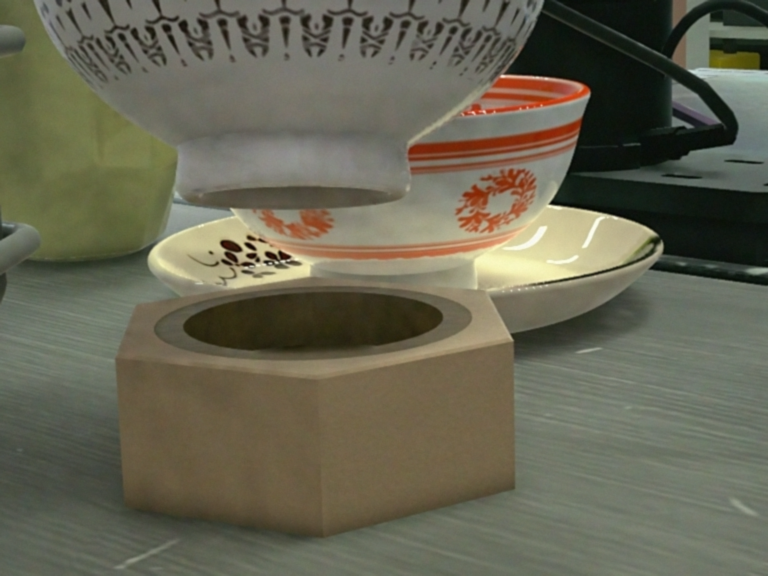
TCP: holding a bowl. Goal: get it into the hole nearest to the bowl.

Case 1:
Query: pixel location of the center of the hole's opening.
(313,319)
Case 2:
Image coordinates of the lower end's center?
(293,198)
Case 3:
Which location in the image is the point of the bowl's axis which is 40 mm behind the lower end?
(291,8)
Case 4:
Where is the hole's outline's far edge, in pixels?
(311,292)
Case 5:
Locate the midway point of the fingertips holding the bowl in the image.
(164,53)
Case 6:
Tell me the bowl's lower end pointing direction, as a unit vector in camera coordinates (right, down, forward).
[0.01, 1.00, -0.06]
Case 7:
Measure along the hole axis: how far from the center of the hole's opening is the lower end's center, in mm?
26.1 mm
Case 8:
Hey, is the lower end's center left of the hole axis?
yes
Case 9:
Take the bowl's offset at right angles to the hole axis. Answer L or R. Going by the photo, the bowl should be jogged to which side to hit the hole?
R
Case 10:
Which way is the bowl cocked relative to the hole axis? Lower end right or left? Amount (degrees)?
left, 1.6°
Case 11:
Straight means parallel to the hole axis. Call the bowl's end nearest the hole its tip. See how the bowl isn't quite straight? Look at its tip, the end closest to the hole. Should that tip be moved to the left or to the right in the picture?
Right
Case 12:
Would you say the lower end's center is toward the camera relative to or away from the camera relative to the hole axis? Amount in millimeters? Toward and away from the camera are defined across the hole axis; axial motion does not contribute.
toward, 0.8 mm
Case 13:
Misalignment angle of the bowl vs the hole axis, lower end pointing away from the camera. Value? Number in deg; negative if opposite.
-15.5
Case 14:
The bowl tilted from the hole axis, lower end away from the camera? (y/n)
no
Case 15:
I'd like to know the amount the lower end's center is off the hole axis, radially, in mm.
3.3 mm
